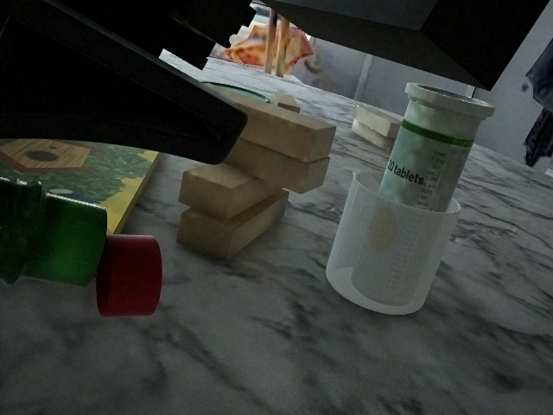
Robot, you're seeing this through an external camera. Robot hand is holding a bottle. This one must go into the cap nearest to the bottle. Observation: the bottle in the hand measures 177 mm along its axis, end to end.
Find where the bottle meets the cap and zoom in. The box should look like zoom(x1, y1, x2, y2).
zoom(0, 160, 230, 390)
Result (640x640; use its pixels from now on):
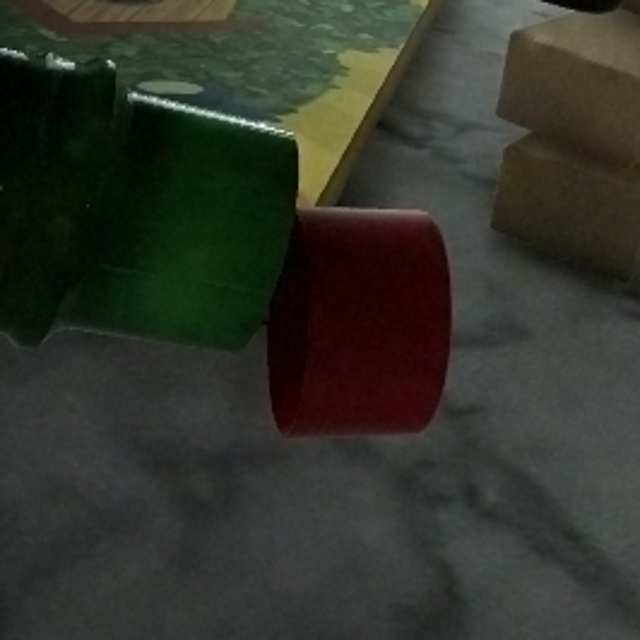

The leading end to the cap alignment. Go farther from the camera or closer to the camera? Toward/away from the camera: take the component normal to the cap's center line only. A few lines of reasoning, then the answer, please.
Leading end at (257, 240), cap at (287, 321)
Gap along the axis ≈ 4.1 mm
Pushed straight in, it lands at (300, 240)
Its miss has a component of 9.7 px closer to the camera
Scale that way ≈ 1.83 px/mm
Offset = 9.7 / 1.83 = 5.3 mm
So: farther

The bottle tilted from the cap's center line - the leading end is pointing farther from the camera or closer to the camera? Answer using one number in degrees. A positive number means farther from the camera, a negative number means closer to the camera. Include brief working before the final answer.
If it were straight, the bottle would be seen about 81° from end-on
It's seen about 76° from end-on
Its back end leans 81 - 76 = 5° closer to the camera, so its leading end points farther from the camera
So: 5

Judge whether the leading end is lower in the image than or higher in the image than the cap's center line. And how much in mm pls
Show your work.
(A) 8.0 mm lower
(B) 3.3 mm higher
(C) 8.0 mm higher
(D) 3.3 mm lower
Leading end at (257, 240), cap at (287, 321)
Gap along the axis ≈ 4.1 mm
Pushed straight in, it lands at (300, 240)
Its miss has a component of 81.0 px up in the image
Scale that way ≈ 10.08 px/mm
Offset = 81.0 / 10.08 = 8.0 mm
So: C

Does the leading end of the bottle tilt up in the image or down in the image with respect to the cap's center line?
down

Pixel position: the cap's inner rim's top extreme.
(292, 209)

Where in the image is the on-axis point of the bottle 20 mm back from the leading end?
(35, 195)

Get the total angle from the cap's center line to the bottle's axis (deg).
12°
